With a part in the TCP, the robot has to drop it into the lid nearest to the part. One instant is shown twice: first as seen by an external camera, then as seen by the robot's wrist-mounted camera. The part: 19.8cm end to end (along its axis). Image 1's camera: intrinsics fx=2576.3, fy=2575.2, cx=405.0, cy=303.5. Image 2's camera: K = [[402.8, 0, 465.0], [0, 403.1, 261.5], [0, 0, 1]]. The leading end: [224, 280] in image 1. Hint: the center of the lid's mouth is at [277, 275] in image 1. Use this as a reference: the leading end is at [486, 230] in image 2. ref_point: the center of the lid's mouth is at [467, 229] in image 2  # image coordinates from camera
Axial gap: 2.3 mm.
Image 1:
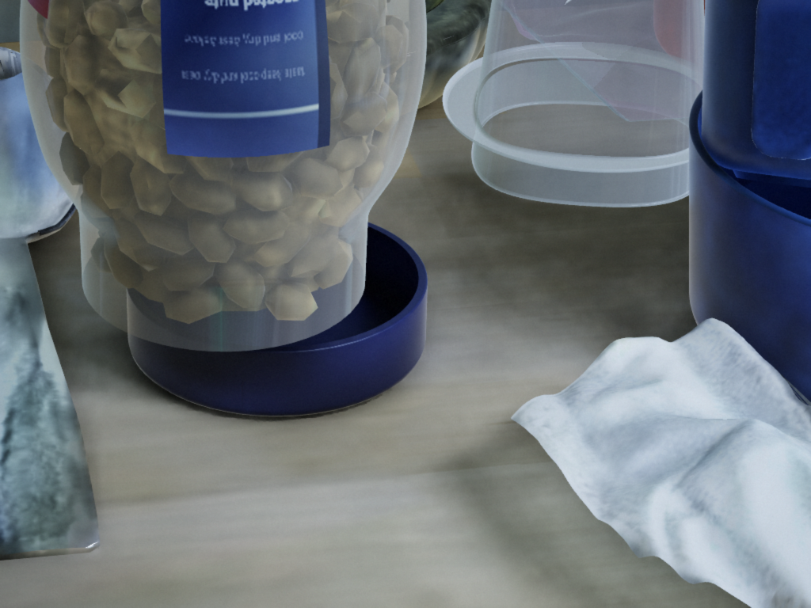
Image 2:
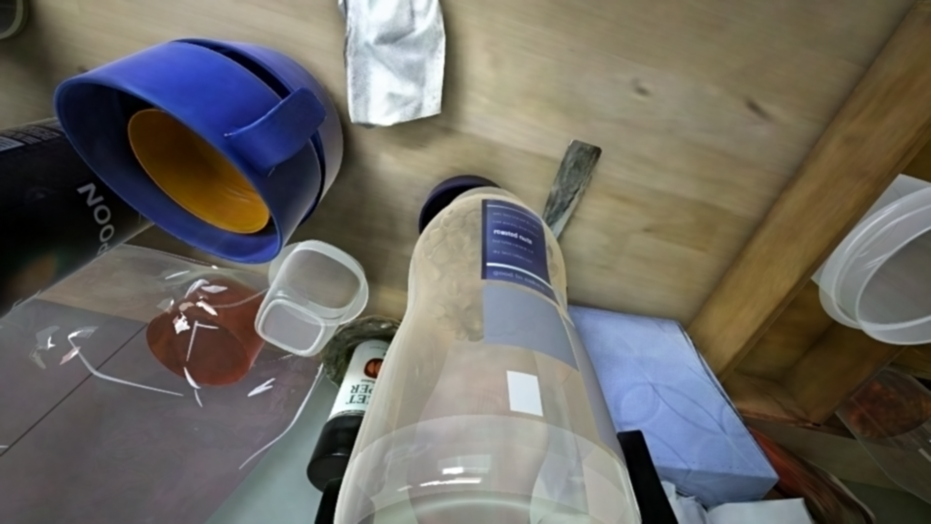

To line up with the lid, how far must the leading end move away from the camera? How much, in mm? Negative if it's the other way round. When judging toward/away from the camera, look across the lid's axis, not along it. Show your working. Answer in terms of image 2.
Image 2: leading end at [486, 230], lid at [467, 229]
Image 1: leading end at [224, 280], lid at [277, 275]
Let g be the gap along the axis, d the offset away from image 2's camera, and s the offset to the right in image 2
s ≈ 13.1 mm
In image 2 it looks -0.8 mm out along the axis: 0.45 g + 0.89 d - 0.05 s = -0.8
In image 1 it looks -1.1 mm out along the axis: 0.88 g + 0.44 d - 0.2 s = -1.1
Solving: g = 2.4 mm, d = -1.4 mm
Final answer: 1.4
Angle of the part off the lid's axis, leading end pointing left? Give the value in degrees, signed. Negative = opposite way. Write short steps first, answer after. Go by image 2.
Leading end at [486, 230]
50 mm back along its center line: [487, 269]
If it were straight, that would be at [486, 269]
The difference has a component of 0.3 px right
At about 1.78 px/mm, that's 0.3 / 1.78 = 0.2 mm
Its rear end leans asin(0.2 / 50) = 0° that way
Final answer: 0
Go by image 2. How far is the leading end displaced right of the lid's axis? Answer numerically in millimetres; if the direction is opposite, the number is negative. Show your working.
Leading end at [486, 230], lid at [467, 229]
Gap along the axis ≈ 2.3 mm
Pushed straight in, it lands at [486, 228]
Its miss has a component of 19.5 px right
Scale that way ≈ 1.48 px/mm
Offset = 19.5 / 1.48 = 13.2 mm
Final answer: 13.2
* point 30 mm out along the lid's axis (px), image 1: [277, 152]
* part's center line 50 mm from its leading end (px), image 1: [220, 69]
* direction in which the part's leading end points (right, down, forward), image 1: [-0.02, 0.87, 0.49]
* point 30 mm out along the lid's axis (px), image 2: [465, 251]
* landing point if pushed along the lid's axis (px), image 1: [224, 289]
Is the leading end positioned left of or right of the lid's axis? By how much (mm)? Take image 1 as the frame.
left, 11.5 mm
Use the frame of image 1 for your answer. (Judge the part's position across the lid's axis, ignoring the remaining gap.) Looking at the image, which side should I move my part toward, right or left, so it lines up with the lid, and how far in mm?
Right, 11.5 mm
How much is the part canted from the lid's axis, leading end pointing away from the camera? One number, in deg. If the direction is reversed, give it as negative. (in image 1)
0
